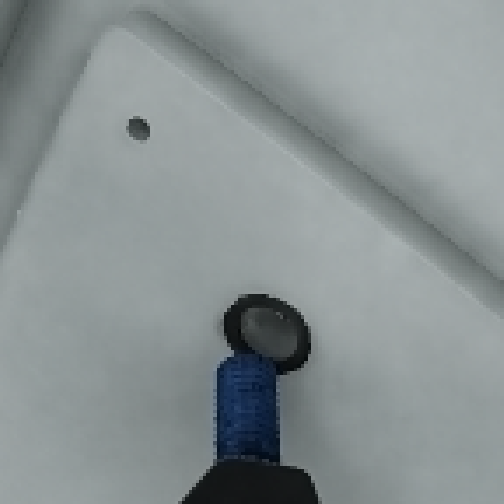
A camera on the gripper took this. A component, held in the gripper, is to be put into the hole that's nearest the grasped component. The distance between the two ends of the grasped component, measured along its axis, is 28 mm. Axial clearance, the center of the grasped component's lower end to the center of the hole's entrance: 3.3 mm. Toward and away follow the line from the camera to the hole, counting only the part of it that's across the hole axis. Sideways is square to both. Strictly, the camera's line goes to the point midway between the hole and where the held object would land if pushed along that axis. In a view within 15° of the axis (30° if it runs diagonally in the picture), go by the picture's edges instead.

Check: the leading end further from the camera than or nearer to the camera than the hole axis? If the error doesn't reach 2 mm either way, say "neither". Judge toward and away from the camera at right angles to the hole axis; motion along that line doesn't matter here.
further
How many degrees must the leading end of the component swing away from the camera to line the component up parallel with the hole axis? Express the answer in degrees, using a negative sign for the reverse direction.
0
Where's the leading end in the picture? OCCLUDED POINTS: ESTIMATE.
[246, 371]
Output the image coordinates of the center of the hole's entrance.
[267, 335]
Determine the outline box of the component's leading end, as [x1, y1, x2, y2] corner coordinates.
[216, 350, 277, 390]
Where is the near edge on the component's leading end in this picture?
[260, 353]
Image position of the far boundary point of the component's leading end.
[233, 388]
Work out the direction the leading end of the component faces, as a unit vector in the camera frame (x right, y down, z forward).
[-0.04, -0.75, 0.66]
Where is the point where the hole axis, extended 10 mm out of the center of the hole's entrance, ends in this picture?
[235, 376]
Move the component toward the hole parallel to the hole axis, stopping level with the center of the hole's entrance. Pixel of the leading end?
[256, 357]
